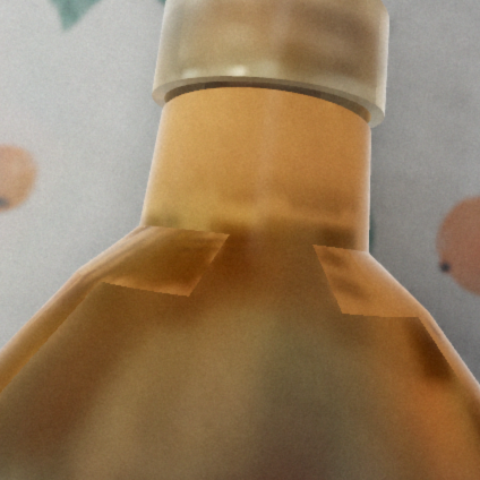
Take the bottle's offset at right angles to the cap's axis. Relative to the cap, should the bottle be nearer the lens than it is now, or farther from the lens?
Farther
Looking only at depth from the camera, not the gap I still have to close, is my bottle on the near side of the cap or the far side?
It's on the near side.
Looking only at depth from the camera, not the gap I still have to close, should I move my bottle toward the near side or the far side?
Toward the far side.
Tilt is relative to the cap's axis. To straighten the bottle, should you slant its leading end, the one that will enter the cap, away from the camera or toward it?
toward
